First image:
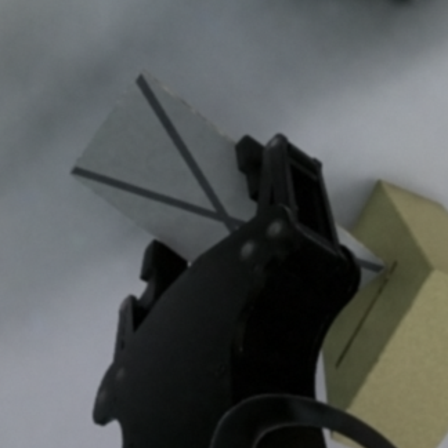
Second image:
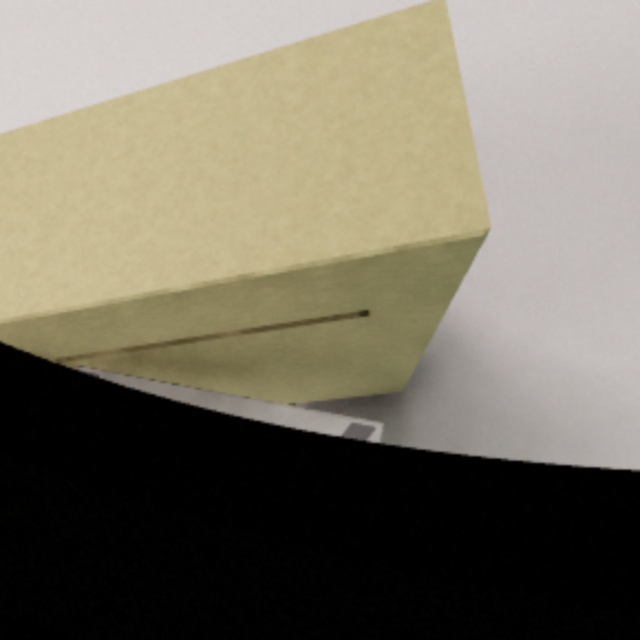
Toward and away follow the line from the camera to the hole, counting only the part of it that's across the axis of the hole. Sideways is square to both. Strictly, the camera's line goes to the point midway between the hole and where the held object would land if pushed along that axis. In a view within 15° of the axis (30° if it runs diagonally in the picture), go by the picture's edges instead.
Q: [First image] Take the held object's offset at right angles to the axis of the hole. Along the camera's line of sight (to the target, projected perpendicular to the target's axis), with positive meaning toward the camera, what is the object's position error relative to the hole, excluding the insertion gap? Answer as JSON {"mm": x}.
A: {"mm": -4.9}
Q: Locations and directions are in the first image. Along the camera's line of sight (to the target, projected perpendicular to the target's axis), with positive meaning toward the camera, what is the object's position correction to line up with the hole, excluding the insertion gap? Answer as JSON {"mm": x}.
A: {"mm": 4.9}
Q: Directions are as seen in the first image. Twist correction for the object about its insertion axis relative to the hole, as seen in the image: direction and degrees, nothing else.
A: counterclockwise 4.6°
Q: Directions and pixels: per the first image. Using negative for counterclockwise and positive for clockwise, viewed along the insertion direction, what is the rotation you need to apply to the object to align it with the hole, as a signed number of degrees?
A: -4.6°
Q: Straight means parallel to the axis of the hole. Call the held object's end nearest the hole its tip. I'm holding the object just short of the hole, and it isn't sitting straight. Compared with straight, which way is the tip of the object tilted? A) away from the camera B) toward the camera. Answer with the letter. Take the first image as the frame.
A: A
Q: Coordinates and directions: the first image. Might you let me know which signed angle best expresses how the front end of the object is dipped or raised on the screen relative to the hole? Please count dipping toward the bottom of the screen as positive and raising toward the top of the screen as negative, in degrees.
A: +13.8°
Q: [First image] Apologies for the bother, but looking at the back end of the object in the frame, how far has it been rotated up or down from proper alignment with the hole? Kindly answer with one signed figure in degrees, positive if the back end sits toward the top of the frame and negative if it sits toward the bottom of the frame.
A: +13.8°
